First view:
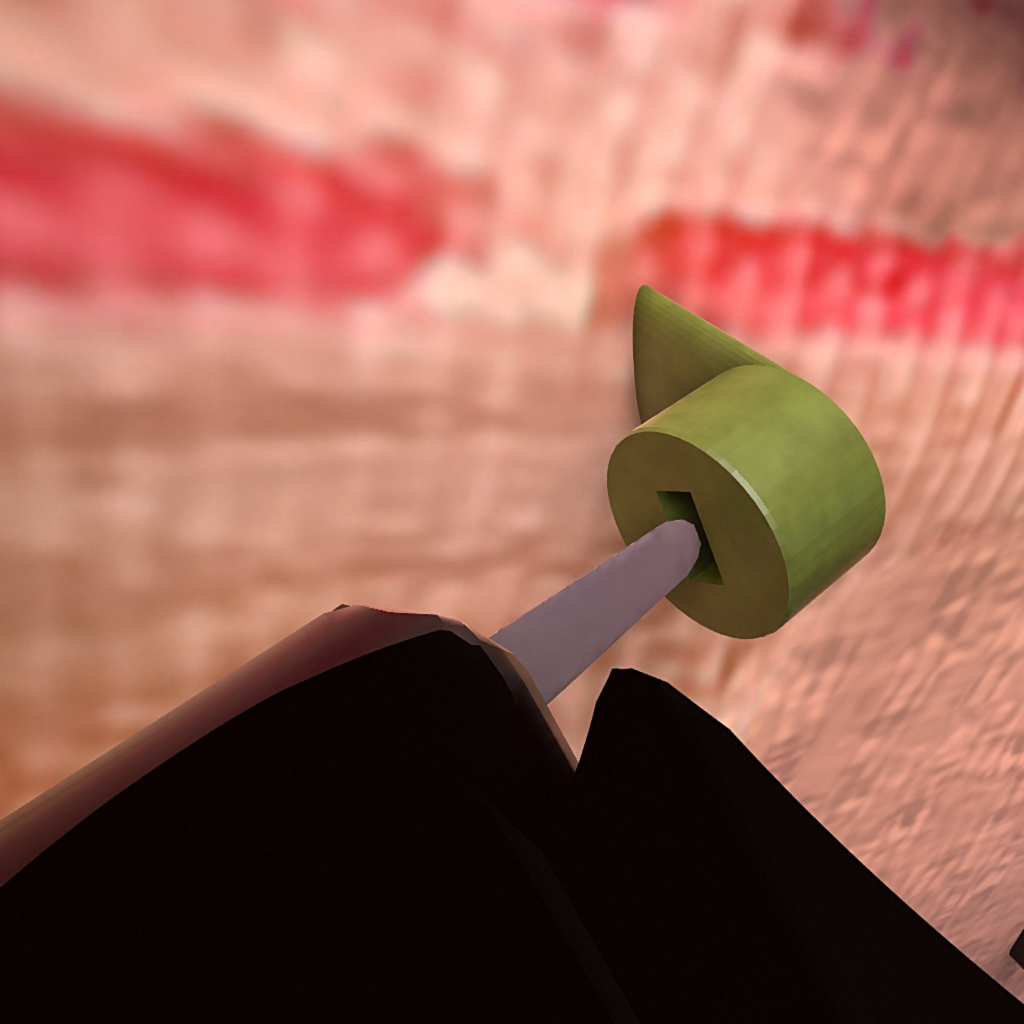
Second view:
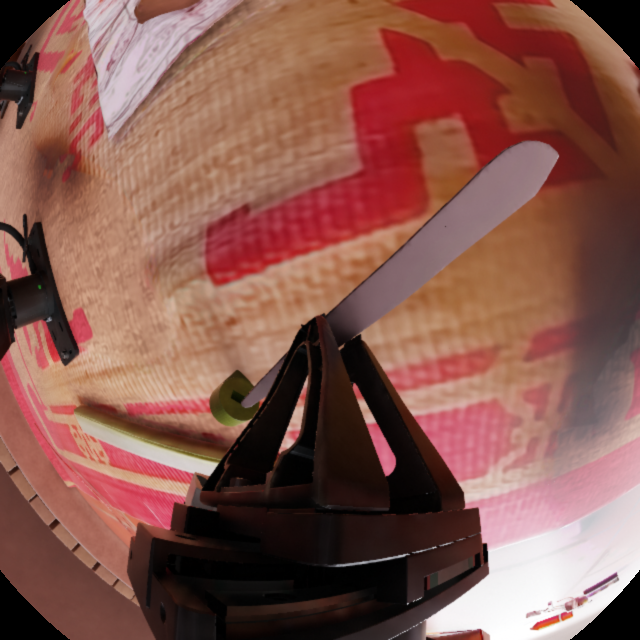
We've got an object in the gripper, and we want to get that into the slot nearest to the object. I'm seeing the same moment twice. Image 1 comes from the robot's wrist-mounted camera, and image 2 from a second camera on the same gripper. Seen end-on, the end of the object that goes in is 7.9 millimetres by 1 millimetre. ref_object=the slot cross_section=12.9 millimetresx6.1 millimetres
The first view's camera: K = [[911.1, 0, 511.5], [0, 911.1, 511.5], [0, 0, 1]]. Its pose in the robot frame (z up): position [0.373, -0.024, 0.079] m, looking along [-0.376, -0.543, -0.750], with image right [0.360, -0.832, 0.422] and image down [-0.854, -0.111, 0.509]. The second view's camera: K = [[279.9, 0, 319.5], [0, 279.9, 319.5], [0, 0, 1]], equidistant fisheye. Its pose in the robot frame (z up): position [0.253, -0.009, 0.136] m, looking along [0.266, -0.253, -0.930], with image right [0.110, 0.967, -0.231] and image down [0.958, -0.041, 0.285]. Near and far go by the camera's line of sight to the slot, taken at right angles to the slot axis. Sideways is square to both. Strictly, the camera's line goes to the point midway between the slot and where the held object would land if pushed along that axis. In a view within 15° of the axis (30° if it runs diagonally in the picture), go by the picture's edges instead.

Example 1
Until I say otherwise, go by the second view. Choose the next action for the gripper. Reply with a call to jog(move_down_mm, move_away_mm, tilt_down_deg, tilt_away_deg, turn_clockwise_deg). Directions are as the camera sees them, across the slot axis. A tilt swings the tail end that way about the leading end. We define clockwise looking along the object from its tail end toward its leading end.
jog(-4.8, 2.3, 5, -3, 6)
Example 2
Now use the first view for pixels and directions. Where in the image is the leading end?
(697, 532)
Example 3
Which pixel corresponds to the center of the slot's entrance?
(690, 538)
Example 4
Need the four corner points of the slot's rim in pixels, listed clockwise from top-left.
(655, 488), (690, 491), (725, 588), (690, 580)
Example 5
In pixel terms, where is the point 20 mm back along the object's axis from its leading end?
(558, 634)
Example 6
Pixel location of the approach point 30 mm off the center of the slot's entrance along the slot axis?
(491, 684)
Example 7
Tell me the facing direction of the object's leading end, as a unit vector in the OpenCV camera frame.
[0.79, -0.52, 0.32]
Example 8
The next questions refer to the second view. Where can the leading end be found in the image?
(243, 406)
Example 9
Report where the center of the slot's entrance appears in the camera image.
(240, 398)
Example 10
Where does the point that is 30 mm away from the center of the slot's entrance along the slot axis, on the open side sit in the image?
(265, 383)
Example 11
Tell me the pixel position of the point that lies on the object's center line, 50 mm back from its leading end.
(290, 369)
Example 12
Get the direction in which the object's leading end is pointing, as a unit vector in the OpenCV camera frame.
[-0.64, 0.57, 0.52]
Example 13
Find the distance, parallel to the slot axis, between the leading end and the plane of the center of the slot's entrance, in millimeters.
2.1 mm
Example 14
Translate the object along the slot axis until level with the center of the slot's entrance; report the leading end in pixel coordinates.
(241, 407)
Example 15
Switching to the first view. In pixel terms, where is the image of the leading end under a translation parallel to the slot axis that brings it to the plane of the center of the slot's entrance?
(710, 522)
